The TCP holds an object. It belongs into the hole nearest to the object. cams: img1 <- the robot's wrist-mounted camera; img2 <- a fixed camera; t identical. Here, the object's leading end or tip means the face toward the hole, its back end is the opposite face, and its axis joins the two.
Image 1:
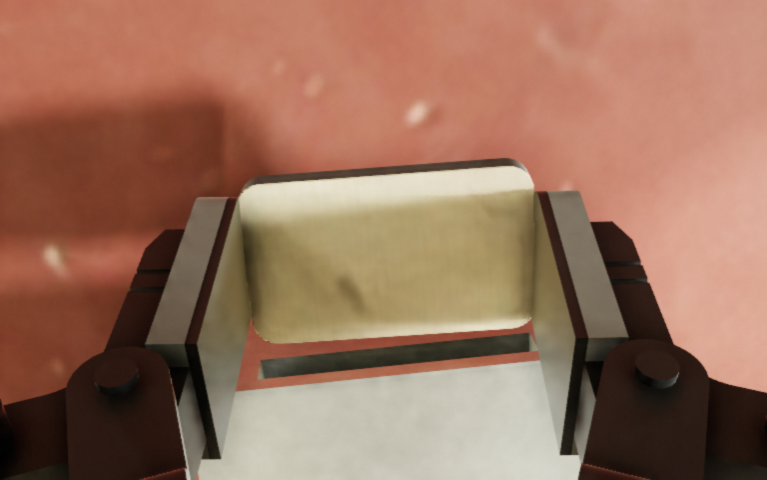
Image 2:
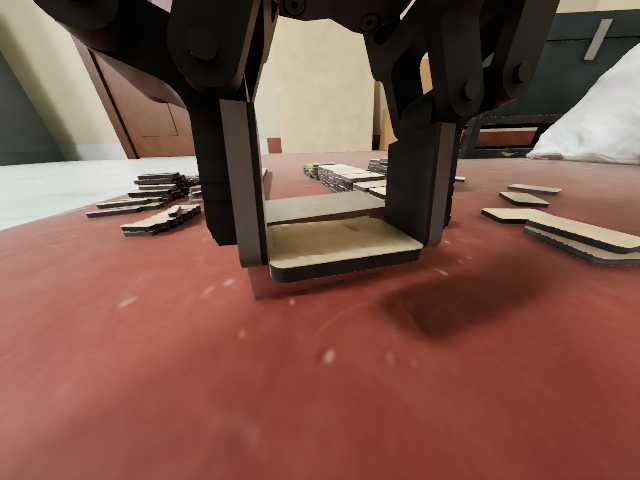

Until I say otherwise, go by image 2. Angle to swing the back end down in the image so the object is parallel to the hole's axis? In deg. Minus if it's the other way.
0
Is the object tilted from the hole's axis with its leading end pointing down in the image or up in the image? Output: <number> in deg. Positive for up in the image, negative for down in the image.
0
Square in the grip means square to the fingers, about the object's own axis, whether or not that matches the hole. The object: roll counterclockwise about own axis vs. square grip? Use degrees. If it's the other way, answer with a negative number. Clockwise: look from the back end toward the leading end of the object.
0
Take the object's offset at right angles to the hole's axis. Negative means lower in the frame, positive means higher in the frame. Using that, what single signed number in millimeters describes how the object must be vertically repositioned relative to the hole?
-4.7 mm
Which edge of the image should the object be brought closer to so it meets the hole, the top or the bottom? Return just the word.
bottom
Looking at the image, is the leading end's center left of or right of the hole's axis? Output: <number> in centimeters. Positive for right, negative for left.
0.00
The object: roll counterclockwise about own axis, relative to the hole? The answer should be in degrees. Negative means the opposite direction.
-4
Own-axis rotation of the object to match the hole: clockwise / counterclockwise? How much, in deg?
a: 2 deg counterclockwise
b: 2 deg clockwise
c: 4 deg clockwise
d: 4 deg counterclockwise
d
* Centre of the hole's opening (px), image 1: (397, 355)
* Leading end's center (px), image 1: (395, 330)
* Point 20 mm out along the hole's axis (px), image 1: (388, 252)
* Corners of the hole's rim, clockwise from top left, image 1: (260, 360), (529, 332), (538, 350), (257, 379)
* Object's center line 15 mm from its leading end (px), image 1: (388, 249)
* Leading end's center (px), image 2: (325, 226)
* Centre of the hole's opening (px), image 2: (320, 230)
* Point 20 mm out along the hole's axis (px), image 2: (337, 251)
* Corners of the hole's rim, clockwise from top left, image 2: (261, 231), (369, 215), (367, 228), (264, 246)
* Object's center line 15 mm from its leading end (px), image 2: (340, 242)
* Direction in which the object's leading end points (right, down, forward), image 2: [-0.31, -0.43, 0.85]
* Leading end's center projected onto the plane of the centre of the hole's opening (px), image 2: (319, 220)
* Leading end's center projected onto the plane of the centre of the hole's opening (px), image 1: (398, 368)
